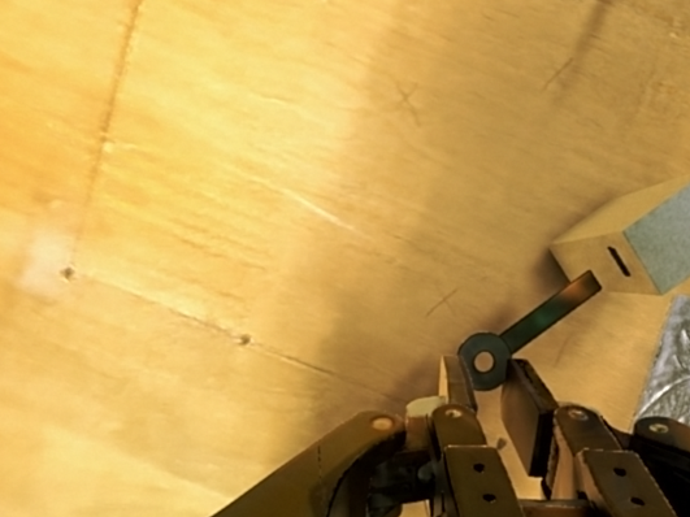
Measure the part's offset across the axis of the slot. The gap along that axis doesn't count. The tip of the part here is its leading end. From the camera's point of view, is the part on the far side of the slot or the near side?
The near side
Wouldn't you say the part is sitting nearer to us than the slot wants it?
Yes
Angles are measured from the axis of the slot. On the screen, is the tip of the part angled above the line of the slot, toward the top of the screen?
Yes
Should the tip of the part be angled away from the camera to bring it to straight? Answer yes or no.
no
